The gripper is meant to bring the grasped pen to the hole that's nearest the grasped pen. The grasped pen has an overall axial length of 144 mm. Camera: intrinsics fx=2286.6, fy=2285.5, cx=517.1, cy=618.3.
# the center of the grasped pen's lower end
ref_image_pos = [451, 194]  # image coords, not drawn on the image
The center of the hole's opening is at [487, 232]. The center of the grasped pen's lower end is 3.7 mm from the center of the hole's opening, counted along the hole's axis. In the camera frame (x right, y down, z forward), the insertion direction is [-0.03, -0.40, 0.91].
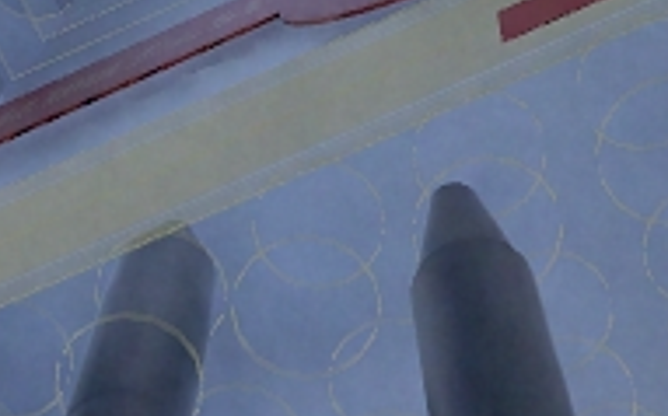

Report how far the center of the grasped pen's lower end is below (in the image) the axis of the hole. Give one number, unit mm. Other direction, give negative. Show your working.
Leading end at [451, 194], hole at [487, 232]
Gap along the axis ≈ 3.7 mm
Pushed straight in, it lands at [451, 184]
Its miss has a component of 48.4 px toward the top of the picture
Scale that way ≈ 11.5 px/mm
Offset = 48.4 / 11.5 = 4.2 mm
=> -4.2
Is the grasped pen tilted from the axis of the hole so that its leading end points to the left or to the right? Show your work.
Leading end at [451, 194]
20 mm back along its center line: [484, 342]
If it were straight, that would be at [453, 256]
The difference has a component of 30.3 px to the right
At about 13.01 px/mm, that's 30.3 / 13.01 = 2.3 mm
Its rear end leans asin(2.3 / 20) = 7° that way, so its leading end points to the left
=> left
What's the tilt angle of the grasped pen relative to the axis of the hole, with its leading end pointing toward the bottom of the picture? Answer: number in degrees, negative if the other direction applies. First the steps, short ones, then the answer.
Leading end at [451, 194]
20 mm back along its center line: [484, 342]
If it were straight, that would be at [453, 256]
The difference has a component of 91.7 px toward the bottom of the picture
At about 12.63 px/mm, that's 91.7 / 12.63 = 7.3 mm
Its rear end leans asin(7.3 / 20) = 21° that way, so its leading end points toward the top of the picture
=> -21
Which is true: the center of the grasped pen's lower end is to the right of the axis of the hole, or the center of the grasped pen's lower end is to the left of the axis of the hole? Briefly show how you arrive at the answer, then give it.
Leading end at [451, 194], hole at [487, 232]
Gap along the axis ≈ 3.7 mm
Pushed straight in, it lands at [451, 184]
Its miss has a component of 36.0 px to the left
Scale that way ≈ 11.65 px/mm
Offset = 36.0 / 11.65 = 3.1 mm
=> left
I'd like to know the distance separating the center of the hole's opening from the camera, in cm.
20.0 cm
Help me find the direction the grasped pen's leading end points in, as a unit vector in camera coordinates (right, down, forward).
[-0.15, -0.70, 0.70]
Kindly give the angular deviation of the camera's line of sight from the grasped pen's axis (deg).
35
